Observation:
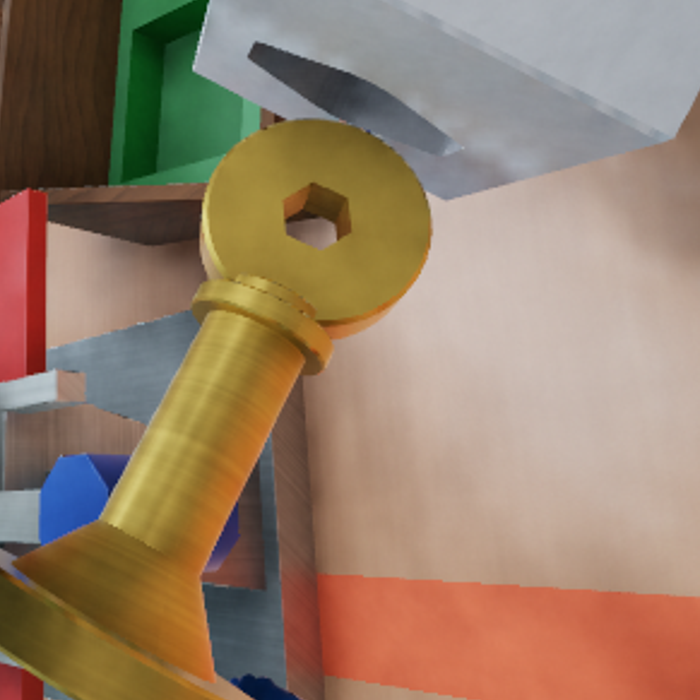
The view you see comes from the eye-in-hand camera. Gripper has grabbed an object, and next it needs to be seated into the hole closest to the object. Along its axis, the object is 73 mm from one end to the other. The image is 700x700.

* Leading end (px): (355, 142)
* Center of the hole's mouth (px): (351, 101)
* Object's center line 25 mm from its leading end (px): (274, 301)
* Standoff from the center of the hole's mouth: 4.4 mm
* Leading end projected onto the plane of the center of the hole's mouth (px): (371, 112)
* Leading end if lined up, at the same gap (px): (335, 131)

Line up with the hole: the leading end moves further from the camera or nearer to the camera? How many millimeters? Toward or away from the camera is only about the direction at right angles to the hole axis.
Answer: 0.6 mm nearer

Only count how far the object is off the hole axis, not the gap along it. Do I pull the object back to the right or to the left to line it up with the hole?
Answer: left

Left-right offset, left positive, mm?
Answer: -3.0 mm

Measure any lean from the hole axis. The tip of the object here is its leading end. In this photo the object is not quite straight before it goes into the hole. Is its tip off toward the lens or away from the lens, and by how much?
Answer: Away from the lens, 17°

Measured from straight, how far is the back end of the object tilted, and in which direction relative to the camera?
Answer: 17°, toward the camera

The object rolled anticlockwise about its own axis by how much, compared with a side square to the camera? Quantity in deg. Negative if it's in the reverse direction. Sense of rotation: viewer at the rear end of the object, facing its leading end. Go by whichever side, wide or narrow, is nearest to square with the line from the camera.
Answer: 1

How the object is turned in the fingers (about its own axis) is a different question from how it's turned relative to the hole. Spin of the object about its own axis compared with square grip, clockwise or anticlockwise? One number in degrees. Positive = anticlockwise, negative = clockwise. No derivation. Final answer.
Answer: 30
